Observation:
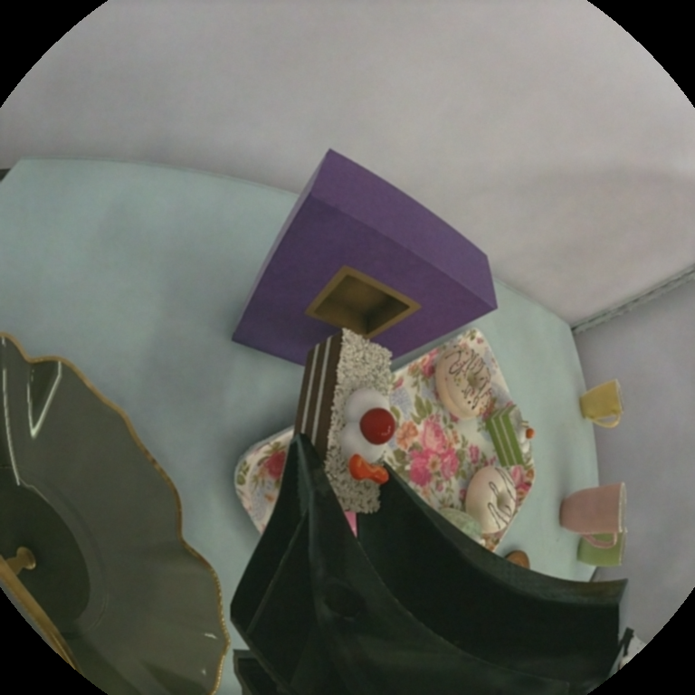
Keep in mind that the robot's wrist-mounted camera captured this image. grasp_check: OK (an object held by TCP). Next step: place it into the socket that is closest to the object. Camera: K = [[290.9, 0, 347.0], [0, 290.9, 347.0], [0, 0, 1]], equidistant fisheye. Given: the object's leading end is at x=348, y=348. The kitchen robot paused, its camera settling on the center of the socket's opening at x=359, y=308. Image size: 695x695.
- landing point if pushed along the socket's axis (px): x=352, y=323
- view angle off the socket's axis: 56°

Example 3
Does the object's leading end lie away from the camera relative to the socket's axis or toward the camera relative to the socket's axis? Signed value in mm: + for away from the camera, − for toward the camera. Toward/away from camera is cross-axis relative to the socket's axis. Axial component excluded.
14

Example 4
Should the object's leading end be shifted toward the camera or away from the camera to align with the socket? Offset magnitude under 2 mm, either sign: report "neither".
toward

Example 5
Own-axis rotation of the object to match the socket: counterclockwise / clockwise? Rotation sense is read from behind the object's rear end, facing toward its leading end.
counterclockwise

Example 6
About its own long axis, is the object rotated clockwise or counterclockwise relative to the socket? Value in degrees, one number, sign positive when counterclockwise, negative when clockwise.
-7

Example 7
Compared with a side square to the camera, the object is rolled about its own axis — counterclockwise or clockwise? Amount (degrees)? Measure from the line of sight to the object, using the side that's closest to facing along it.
clockwise, 35°

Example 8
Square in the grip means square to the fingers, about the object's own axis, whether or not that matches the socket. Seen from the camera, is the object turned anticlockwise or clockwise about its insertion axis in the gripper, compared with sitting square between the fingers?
Clockwise

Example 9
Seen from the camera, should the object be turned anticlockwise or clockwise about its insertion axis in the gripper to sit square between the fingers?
Anticlockwise

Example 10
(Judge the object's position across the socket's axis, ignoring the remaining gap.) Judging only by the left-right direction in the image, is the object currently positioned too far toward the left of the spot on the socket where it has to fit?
Yes

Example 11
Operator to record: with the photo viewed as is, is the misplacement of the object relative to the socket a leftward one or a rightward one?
Leftward
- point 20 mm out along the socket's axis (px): x=353, y=347

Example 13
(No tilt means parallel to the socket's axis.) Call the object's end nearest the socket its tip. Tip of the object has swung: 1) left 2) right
1

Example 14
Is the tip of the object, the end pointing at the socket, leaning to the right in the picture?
No
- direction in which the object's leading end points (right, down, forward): [0.10, -0.88, 0.46]
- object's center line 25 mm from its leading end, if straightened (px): x=341, y=399
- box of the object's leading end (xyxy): [306, 325, 393, 367]
